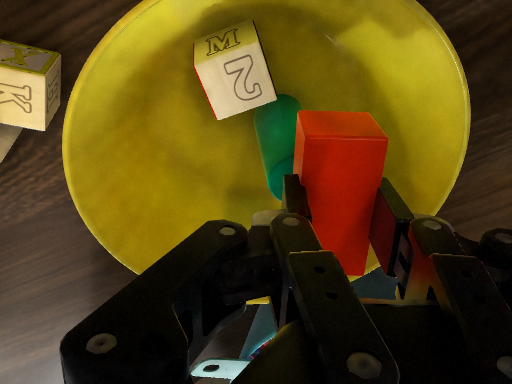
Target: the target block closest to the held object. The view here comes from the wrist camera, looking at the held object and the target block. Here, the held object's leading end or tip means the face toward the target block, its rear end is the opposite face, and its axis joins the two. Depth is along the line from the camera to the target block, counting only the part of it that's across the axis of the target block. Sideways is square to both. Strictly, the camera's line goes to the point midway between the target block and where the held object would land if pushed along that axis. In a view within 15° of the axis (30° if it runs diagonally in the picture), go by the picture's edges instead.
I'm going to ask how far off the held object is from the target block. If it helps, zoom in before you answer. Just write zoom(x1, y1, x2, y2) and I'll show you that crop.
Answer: zoom(240, 90, 440, 290)
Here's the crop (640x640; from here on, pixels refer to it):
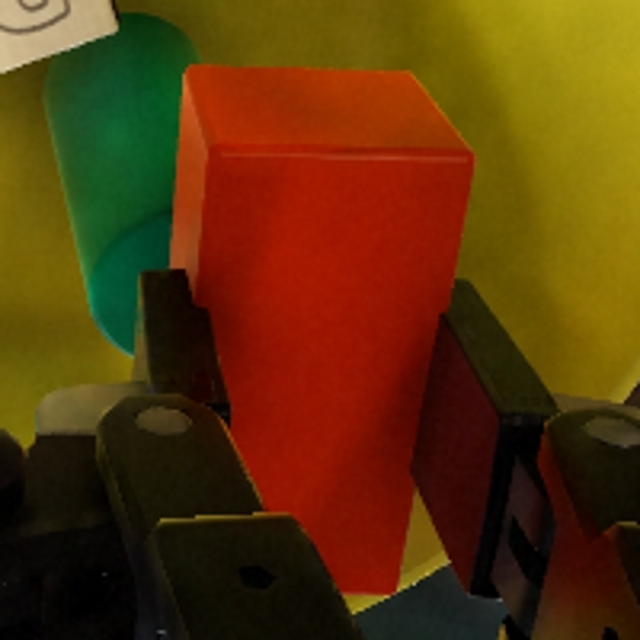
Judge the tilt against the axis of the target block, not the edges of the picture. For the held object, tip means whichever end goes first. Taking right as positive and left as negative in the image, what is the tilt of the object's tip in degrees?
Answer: 2.4°
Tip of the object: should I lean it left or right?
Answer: Left.
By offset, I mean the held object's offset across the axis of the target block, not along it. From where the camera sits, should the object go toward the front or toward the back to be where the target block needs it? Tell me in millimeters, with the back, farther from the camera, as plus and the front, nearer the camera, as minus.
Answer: +3 mm
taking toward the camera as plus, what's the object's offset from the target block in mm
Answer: +3 mm
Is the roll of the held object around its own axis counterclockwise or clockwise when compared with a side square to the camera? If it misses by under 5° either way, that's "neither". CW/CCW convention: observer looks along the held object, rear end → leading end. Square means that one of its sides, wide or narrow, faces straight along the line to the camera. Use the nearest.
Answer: clockwise
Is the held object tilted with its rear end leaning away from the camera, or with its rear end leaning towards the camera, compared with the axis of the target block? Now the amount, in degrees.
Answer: 11.6° towards
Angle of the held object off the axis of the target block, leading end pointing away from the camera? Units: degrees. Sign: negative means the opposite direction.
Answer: 11.6
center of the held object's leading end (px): (273, 280)
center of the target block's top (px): (188, 290)
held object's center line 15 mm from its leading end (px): (290, 333)
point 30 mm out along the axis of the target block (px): (234, 431)
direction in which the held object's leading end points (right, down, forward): [0.00, -0.47, 0.89]
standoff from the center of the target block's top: 0.8 cm
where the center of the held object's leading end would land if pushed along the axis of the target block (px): (259, 246)
